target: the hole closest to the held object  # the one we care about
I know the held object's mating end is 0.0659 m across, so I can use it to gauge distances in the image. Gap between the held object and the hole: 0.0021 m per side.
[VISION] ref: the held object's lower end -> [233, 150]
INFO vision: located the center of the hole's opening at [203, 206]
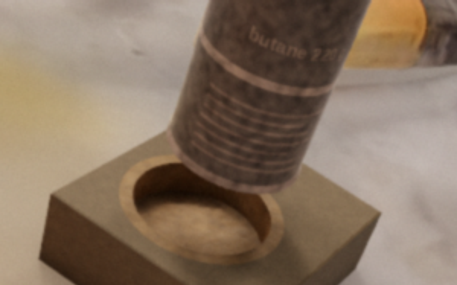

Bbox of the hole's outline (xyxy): [132, 162, 271, 254]
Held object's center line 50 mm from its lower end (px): [267, 60]
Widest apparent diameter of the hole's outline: 143 px
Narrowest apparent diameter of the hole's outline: 84 px
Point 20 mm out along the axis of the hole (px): [213, 174]
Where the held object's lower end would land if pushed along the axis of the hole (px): [215, 207]
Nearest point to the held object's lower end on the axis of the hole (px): [221, 149]
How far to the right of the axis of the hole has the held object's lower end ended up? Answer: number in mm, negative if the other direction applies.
5.7
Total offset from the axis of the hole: 6.2 mm
